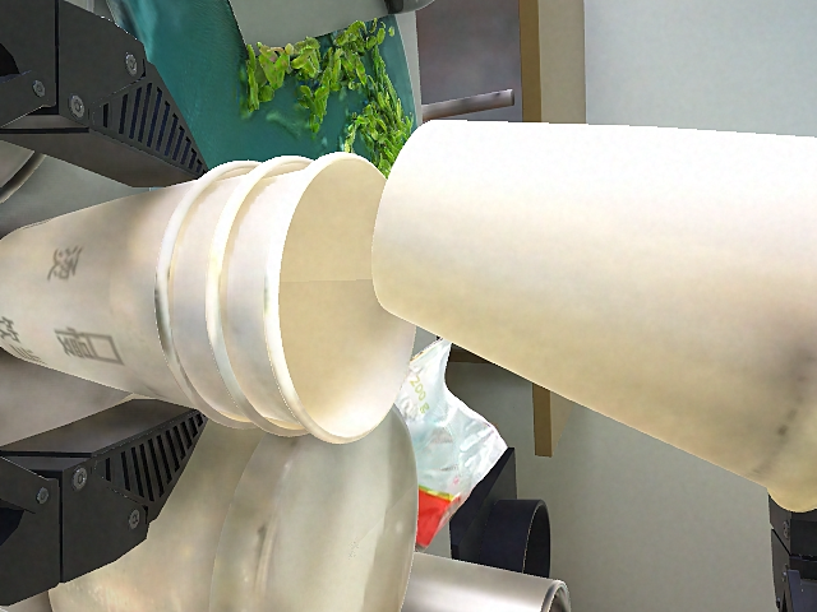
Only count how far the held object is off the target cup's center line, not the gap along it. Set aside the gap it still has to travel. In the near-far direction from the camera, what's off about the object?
It's too far from the camera.
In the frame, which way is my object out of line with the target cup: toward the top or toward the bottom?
top
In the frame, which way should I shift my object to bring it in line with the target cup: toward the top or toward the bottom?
bottom
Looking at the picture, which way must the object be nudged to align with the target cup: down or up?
Down
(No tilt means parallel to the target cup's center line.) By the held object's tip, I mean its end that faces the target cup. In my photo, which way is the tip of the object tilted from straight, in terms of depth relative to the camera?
Toward the camera
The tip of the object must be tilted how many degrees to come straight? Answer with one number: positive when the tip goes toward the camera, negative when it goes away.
-2°
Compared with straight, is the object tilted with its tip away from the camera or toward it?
It's tilted with its tip toward the camera.
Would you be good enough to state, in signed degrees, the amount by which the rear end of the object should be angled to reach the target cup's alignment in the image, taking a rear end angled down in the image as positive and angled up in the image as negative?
-16°
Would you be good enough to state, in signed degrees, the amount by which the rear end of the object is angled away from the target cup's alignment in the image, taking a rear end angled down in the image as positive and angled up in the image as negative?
+16°
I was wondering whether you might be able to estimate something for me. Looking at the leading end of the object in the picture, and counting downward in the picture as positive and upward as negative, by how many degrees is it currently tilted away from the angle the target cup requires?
-16°
